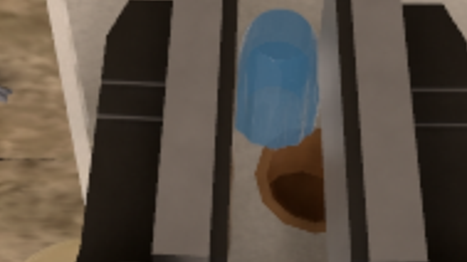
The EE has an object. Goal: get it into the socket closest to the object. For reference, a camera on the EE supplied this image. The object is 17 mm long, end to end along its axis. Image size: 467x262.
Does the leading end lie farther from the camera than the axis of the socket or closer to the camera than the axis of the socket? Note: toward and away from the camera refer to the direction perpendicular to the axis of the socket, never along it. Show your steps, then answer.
Leading end at [274, 112], socket at [314, 178]
Gap along the axis ≈ 6.8 mm
Pushed straight in, it lands at [267, 137]
Its miss has a component of 25.1 px farther from the camera
Scale that way ≈ 6.74 px/mm
Offset = 25.1 / 6.74 = 3.7 mm
Answer: farther
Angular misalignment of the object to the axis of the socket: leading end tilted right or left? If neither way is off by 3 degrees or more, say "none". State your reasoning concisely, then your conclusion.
Leading end at [274, 112]
10 mm back along its center line: [278, 67]
If it were straight, that would be at [284, 70]
The difference has a component of 7.3 px left
At about 8.37 px/mm, that's 7.3 / 8.37 = 0.9 mm
Its tail end leans asin(0.9 / 10) = 5° that way, so its leading end points right
Answer: right
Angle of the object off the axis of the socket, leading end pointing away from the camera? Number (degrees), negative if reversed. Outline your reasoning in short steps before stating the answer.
If it were straight, the object would be seen about 31° from end-on
It's seen about 32° from end-on
Its tail end leans 32 - 31 = 1° farther from the camera, so its leading end points closer to the camera
Answer: -1
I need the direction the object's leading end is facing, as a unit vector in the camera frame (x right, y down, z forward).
[0.03, 0.60, 0.80]
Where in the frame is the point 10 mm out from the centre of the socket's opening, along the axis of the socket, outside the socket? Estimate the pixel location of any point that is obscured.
[326, 141]
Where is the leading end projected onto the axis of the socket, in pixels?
[322, 154]
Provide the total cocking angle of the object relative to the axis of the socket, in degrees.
5
